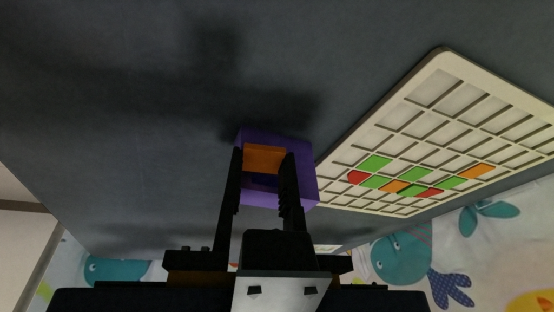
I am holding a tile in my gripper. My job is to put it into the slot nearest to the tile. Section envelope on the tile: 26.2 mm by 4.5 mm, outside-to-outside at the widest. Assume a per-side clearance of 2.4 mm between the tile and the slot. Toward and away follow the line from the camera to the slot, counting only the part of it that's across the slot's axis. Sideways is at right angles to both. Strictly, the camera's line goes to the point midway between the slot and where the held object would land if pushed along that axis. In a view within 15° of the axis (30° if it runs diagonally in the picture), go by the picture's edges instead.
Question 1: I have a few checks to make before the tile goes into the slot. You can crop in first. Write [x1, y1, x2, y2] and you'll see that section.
[180, 100, 310, 230]
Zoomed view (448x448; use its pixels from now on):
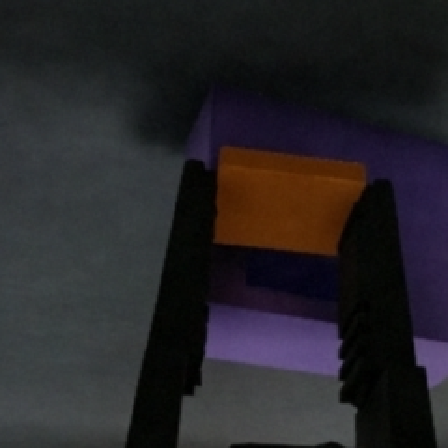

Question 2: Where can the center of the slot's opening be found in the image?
x=315, y=278

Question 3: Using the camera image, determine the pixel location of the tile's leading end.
x=273, y=240

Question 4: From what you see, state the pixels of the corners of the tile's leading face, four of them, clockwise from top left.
x=210, y=223, x=337, y=237, x=337, y=256, x=208, y=242

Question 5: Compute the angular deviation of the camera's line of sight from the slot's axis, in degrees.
36.5°

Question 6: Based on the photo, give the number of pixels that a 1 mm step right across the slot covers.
4.6

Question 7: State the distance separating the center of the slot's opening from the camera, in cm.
17.5 cm

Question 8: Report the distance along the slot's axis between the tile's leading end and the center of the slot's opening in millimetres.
8.5 mm

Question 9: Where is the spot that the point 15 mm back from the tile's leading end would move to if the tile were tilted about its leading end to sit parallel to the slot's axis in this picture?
x=301, y=201

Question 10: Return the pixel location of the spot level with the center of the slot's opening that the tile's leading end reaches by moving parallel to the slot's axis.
x=259, y=260

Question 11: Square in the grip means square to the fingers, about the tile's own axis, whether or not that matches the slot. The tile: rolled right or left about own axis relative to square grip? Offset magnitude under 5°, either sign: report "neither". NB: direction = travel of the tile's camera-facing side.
neither

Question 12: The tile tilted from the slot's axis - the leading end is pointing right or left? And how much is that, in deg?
right, 10.1°

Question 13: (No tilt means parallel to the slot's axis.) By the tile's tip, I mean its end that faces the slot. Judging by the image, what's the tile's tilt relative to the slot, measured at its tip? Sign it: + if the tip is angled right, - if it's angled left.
10.1°

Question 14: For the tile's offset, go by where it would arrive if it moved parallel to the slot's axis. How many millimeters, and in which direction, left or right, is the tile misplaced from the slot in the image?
11.8 mm, left

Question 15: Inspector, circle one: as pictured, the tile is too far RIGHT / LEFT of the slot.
Left

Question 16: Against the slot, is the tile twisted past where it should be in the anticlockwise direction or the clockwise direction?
clockwise

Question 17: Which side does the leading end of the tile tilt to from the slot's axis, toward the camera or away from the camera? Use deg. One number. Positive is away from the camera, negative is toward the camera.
+7.2

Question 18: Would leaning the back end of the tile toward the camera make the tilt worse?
Yes
